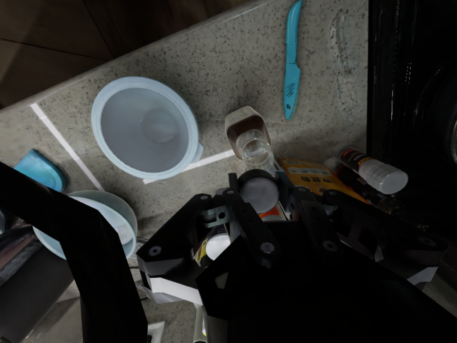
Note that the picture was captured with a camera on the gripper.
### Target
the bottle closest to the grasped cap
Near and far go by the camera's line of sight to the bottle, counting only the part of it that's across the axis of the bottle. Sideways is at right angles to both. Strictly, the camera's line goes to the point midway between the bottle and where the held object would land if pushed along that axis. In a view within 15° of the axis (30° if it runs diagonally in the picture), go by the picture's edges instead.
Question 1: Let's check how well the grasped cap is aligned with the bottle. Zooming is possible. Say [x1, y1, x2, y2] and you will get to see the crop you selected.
[200, 120, 300, 220]
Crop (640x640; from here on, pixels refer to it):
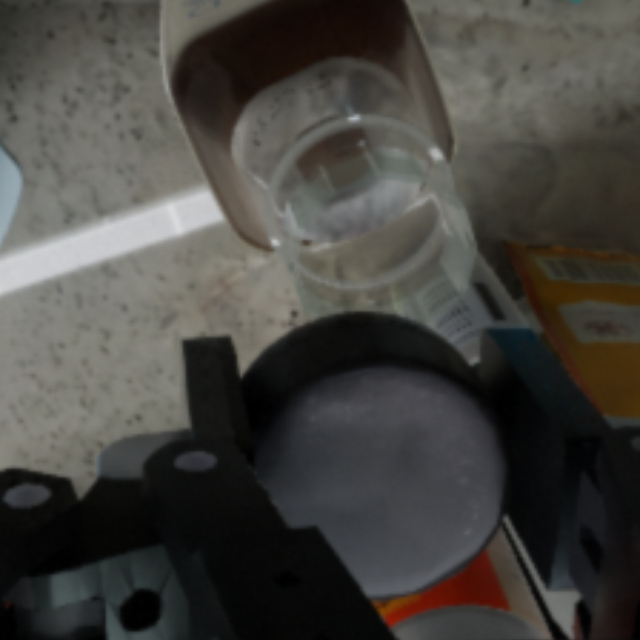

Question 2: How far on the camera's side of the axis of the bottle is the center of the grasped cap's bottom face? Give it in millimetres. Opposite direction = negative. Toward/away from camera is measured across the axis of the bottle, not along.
-4.4

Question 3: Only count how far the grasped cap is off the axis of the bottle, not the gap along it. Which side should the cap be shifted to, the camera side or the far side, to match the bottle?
The camera side, 4.4 mm.

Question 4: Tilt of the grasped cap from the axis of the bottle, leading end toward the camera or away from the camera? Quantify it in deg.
5.4° away

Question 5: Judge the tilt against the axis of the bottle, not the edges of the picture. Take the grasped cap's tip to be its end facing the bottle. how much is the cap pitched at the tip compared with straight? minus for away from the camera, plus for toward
-5.4°

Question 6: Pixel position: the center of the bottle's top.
x=382, y=261

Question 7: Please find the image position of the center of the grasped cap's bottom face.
x=355, y=432

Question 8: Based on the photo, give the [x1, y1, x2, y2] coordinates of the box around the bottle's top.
[289, 171, 476, 343]

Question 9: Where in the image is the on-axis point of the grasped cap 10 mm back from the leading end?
x=366, y=462

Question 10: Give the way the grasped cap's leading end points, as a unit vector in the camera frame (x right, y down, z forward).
[-0.03, -0.35, 0.94]

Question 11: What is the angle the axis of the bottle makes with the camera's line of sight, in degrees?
25.8

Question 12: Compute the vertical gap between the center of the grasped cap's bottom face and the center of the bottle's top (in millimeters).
43.0

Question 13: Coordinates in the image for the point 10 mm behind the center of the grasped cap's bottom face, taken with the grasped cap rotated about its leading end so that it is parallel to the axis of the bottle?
x=366, y=468

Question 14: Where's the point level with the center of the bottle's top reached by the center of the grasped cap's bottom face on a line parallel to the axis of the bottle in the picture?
x=316, y=309

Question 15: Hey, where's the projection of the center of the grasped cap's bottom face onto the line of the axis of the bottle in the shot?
x=437, y=374
